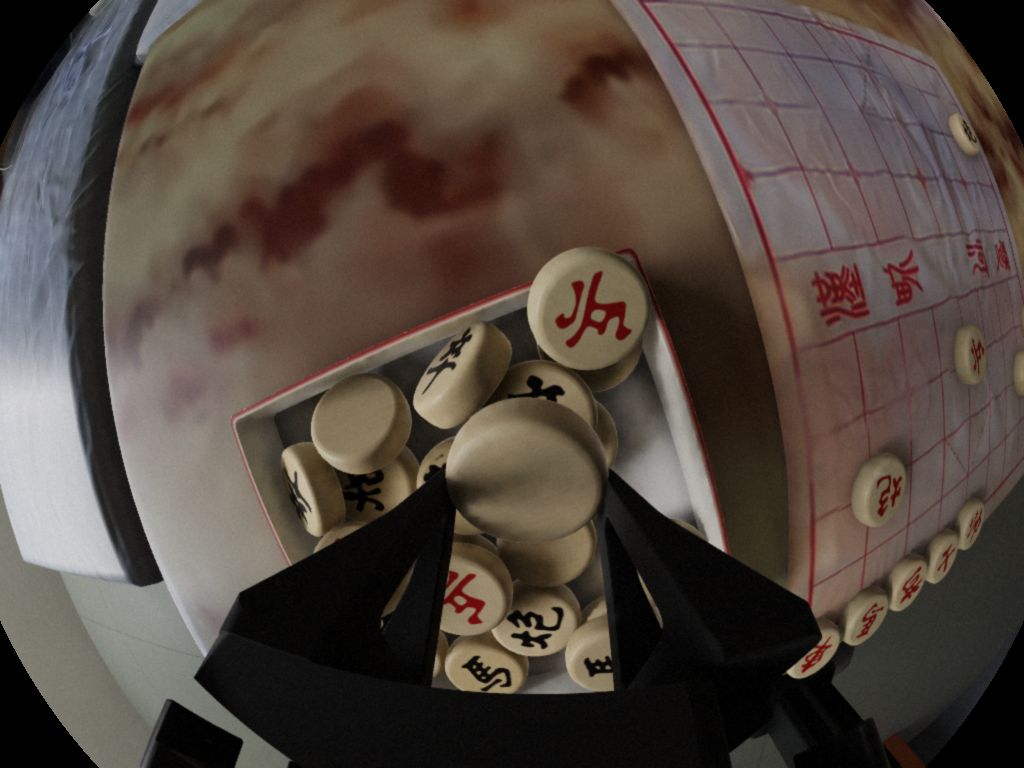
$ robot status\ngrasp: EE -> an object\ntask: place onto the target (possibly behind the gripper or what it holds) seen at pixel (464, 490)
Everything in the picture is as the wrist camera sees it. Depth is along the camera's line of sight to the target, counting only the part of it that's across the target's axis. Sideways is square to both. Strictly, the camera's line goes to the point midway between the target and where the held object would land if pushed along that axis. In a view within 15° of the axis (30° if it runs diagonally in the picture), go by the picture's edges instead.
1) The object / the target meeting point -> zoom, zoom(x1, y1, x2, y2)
zoom(340, 250, 780, 690)
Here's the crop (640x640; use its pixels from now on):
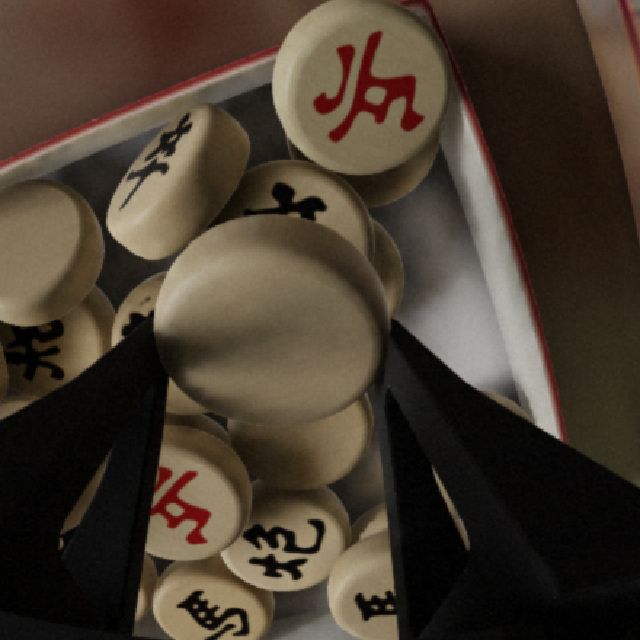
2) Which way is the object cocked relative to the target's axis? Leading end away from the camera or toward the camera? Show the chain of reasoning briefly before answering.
Leading end at x=274, y=304
10 mm back along its center line: x=271, y=335
If it were straight, that would be at x=273, y=316
The difference has a component of 18.9 px away from the camera
At about 4.97 px/mm, that's 18.9 / 4.97 = 3.8 mm
Its rear end leans asin(3.8 / 10) = 22° that way, so its leading end points toward the camera
So: Toward
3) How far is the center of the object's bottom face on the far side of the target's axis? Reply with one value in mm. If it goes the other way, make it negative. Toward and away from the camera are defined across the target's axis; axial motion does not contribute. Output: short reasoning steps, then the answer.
Leading end at x=274, y=304, target at x=181, y=350
Gap along the axis ≈ 44.6 mm
Pushed straight on, it lands at x=277, y=268
Its miss has a component of 113.2 px toward the camera
Scale that way ≈ 3.29 px/mm
Offset = 113.2 / 3.29 = 34.4 mm
So: -34.4
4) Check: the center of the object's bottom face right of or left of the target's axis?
Right
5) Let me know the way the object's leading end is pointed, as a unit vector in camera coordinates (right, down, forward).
[0.09, -0.44, 0.90]
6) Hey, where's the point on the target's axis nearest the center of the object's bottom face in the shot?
x=145, y=409
